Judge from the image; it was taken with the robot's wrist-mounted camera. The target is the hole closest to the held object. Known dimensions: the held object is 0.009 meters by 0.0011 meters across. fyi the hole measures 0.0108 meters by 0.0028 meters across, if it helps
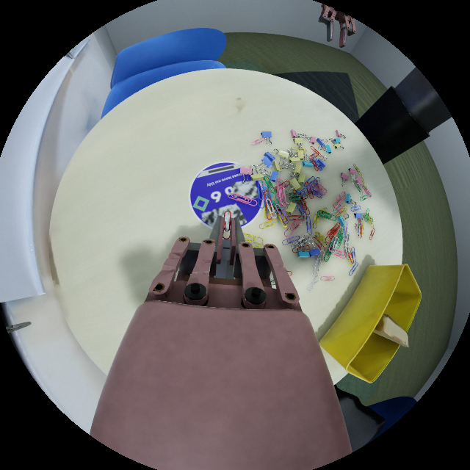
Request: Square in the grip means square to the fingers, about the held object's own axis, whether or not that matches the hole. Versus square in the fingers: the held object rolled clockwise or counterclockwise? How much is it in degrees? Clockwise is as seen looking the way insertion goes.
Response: Can't tell exactly from this view: somewhere between 4 degrees clockwise and 52 degrees counterclockwise. I'd look again from closer, or from another side.
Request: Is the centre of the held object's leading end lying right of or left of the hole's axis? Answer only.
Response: Left
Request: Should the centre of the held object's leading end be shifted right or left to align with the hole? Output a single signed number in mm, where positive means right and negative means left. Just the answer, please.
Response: 2.8
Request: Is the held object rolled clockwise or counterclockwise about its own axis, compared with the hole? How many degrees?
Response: Hard to tell from this view: probably between 33 degrees clockwise and 23 degrees counterclockwise. I'd look again from closer, or from another side.
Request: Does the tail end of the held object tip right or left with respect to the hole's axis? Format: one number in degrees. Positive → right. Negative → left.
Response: 0
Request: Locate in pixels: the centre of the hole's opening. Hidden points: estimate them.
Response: (227, 248)
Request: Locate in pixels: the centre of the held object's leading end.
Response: (226, 239)
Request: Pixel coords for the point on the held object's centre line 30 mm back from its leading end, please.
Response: (228, 213)
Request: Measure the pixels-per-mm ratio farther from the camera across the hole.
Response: 0.5
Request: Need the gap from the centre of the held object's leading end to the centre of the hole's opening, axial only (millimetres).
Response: 10.5 mm
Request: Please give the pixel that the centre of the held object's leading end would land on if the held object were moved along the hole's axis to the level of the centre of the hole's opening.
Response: (225, 247)
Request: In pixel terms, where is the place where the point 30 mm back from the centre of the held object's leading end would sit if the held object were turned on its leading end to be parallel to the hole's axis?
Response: (228, 213)
